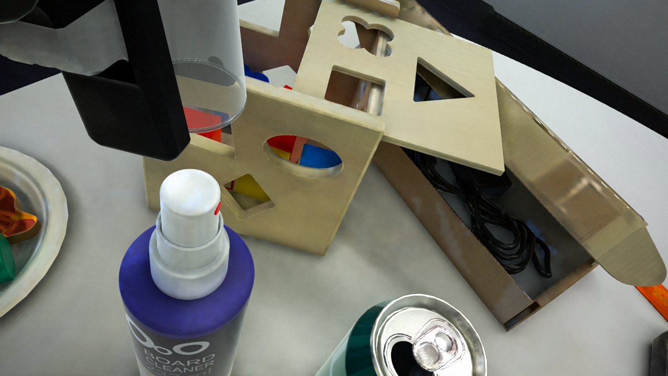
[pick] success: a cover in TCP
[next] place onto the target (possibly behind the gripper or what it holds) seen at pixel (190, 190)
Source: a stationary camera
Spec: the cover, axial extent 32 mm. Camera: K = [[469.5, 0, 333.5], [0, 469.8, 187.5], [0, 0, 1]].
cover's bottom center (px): [191, 94]
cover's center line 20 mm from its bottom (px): [187, 20]
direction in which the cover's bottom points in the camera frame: [-0.19, 0.61, 0.77]
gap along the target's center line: 38.6 mm
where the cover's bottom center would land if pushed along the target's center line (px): [189, 190]
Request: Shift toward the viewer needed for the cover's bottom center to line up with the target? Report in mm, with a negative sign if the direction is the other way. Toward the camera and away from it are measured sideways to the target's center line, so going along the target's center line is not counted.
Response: -0.1
